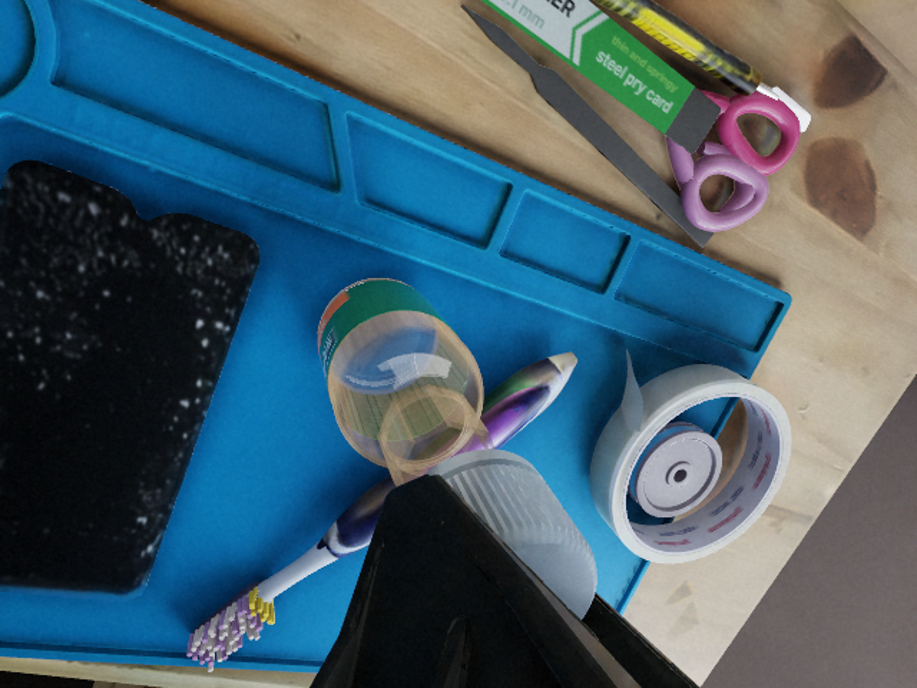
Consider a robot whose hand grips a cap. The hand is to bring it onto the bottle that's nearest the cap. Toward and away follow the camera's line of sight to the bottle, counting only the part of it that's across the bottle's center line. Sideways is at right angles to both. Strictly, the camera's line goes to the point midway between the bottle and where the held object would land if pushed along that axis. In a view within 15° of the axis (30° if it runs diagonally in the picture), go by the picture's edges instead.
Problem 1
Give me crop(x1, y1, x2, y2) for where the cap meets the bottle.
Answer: crop(300, 350, 590, 640)
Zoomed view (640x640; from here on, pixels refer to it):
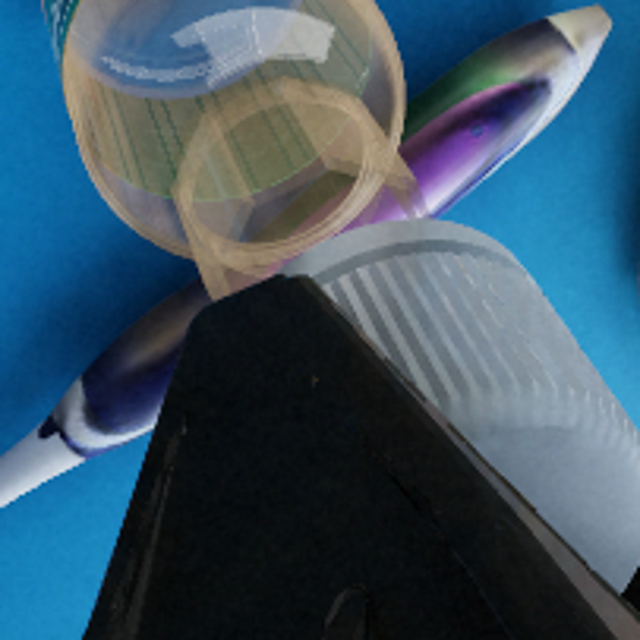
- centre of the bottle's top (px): (328, 268)
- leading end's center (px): (378, 367)
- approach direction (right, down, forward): [-0.29, -0.35, 0.89]

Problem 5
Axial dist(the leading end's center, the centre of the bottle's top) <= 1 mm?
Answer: no
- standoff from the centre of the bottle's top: 22.4 mm
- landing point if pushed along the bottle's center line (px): (311, 238)

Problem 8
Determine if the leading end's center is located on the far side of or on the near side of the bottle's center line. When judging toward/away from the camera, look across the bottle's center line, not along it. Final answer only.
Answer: near side

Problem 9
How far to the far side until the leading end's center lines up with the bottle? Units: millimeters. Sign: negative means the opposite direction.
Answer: 4.5

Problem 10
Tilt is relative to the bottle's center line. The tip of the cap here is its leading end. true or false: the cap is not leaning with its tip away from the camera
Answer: true

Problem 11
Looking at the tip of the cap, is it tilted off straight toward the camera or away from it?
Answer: Toward
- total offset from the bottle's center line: 4.5 mm
